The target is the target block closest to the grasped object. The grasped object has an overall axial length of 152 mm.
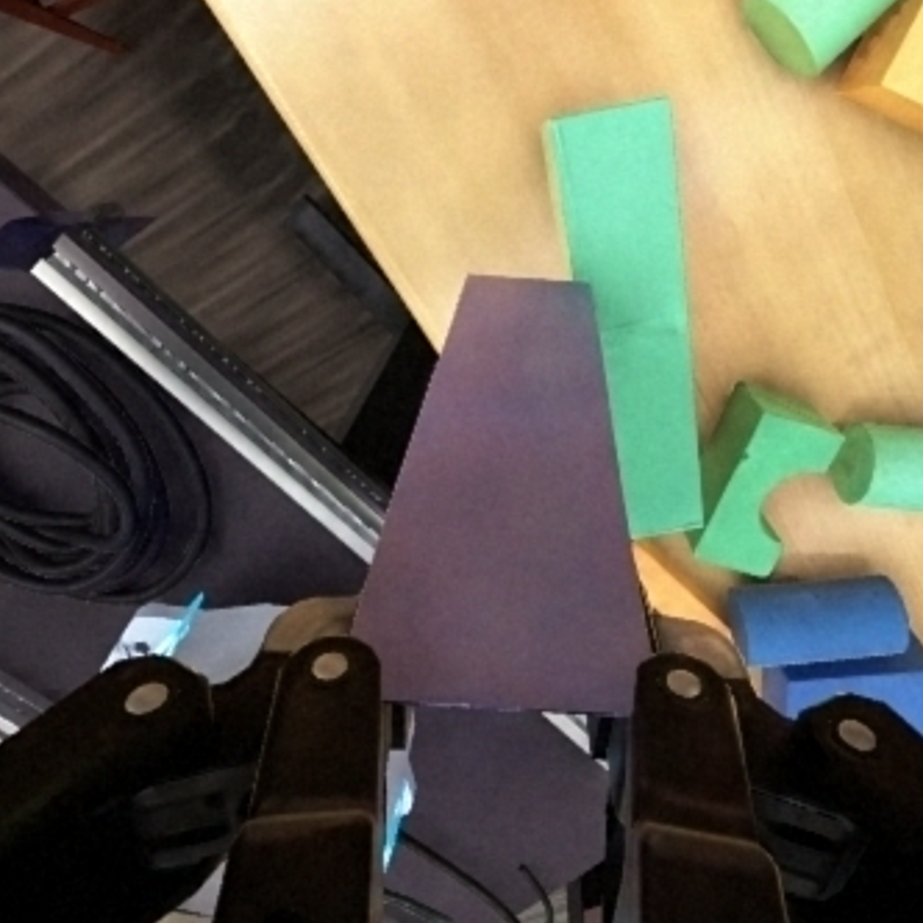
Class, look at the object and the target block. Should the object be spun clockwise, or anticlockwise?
anticlockwise
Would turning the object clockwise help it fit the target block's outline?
No.
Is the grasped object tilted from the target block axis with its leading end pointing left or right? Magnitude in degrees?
3° right
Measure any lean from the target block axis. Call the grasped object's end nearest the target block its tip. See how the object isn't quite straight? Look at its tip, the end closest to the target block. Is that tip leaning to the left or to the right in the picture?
Right
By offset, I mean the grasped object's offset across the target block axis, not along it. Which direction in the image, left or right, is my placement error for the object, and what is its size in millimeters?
Left, 41.0 mm
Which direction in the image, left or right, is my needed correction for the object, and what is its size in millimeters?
Right, 41.0 mm
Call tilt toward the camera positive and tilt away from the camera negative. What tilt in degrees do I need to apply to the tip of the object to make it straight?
-8°
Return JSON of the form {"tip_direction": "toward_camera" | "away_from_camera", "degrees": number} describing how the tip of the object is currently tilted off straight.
{"tip_direction": "toward_camera", "degrees": 8}
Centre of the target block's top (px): [636, 348]
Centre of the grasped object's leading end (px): [518, 386]
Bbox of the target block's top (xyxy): [547, 94, 706, 544]
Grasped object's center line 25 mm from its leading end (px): [518, 425]
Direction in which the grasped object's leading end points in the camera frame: [0.00, -0.51, 0.86]
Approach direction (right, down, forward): [0.00, -0.39, 0.92]
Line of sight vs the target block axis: 19°
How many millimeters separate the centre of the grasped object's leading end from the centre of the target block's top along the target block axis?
Can't tell exactly from this far: roughly 2 to 27 mm. A closer look would help.
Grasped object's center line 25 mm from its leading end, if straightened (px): [519, 414]
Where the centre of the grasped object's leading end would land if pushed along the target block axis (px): [518, 374]
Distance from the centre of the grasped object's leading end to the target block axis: 41.1 mm
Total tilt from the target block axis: 8°
